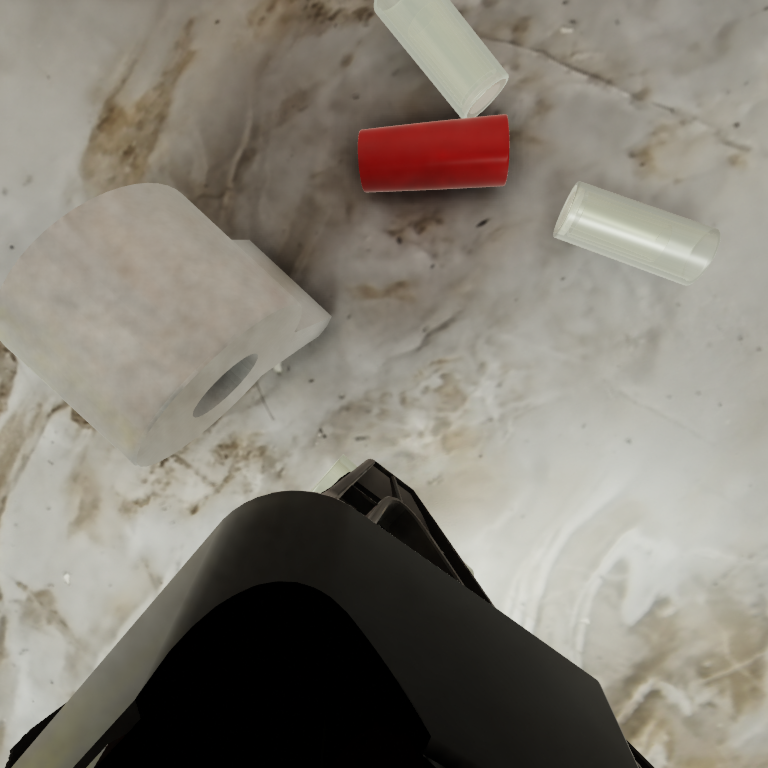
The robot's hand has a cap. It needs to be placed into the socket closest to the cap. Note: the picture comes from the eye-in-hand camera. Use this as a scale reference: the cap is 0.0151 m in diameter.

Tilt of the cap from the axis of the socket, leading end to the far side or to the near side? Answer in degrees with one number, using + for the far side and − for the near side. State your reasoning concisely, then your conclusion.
If it were straight, the cap would be seen about 93° from end-on
It's seen about 91° from end-on
Its tail end leans 93 - 91 = 2° to the near side, so its leading end points to the far side
Final answer: +2

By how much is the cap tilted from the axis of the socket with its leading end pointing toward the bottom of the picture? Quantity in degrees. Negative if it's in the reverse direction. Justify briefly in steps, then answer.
Leading end at (319, 481)
10 mm back along its center line: (355, 513)
If it were straight, that would be at (354, 514)
The difference has a component of 0.9 px toward the top of the picture
At about 4.94 px/mm, that's 0.9 / 4.94 = 0.2 mm
Its tail end leans asin(0.2 / 10) = 1° that way, so its leading end points toward the bottom of the picture
Final answer: +1

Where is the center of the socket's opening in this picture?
(226, 385)

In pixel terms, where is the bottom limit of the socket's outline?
(193, 417)

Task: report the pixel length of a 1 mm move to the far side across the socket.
1.0

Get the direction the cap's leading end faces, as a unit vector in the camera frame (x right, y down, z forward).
[-0.75, -0.66, 0.01]

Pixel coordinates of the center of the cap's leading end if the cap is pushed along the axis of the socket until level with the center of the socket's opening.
(221, 390)
